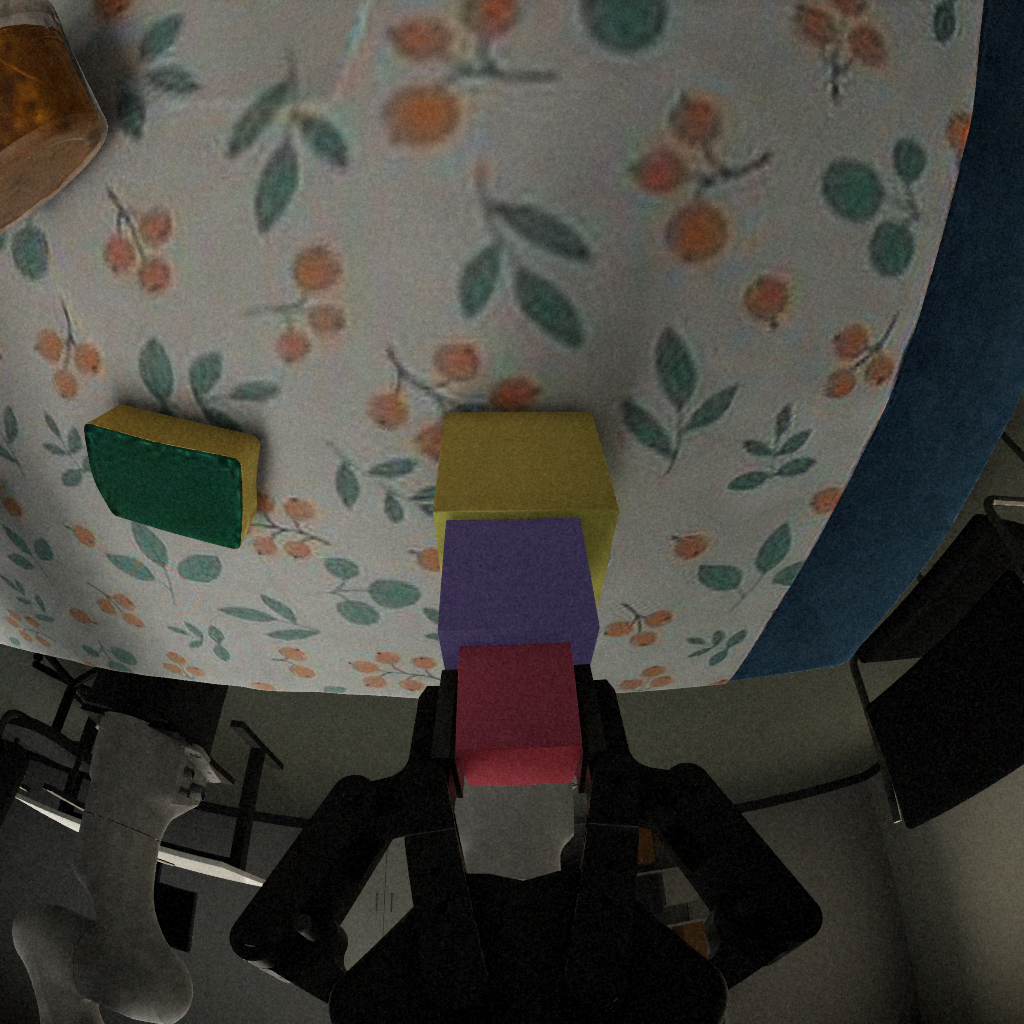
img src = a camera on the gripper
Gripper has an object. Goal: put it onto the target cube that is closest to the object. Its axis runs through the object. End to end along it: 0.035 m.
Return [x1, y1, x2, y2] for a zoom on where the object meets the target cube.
[360, 480, 710, 830]
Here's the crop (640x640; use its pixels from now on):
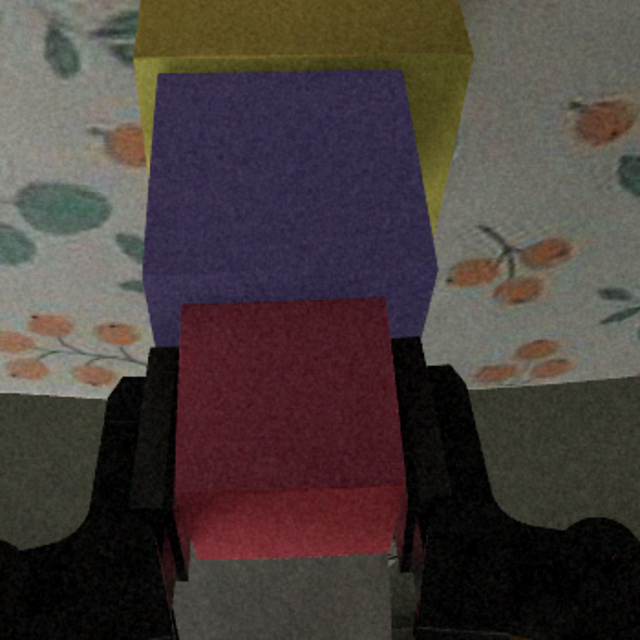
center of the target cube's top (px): [288, 350]
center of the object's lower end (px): [285, 350]
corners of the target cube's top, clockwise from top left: [140, 277], [440, 269], [406, 403], [166, 410]
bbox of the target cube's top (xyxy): [140, 269, 440, 410]
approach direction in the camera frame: [-0.03, -0.68, 0.74]
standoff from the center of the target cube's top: 3 mm
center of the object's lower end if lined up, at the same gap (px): [289, 362]
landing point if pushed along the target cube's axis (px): [284, 338]
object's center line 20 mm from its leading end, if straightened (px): [290, 449]

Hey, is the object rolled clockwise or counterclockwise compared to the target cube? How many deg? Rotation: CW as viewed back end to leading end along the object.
2° counterclockwise

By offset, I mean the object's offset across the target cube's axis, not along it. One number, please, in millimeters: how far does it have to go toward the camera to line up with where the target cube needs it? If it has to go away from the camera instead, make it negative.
-4 mm

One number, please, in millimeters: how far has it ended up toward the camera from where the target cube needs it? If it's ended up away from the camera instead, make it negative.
+4 mm

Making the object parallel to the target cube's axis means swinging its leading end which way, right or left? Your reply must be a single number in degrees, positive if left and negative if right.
0
